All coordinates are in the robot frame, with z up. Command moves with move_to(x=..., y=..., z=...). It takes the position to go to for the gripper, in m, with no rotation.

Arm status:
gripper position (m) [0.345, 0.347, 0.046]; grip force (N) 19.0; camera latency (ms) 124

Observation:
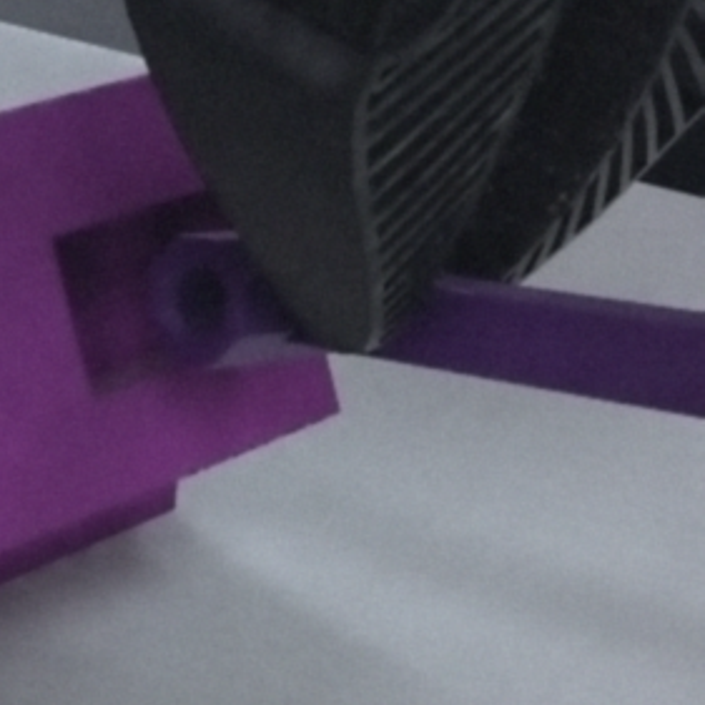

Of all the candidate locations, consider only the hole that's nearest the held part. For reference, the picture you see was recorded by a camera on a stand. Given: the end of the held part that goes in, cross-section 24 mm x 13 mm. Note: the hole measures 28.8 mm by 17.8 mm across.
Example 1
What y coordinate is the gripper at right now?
0.347 m
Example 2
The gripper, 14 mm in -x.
move_to(x=0.331, y=0.347, z=0.046)
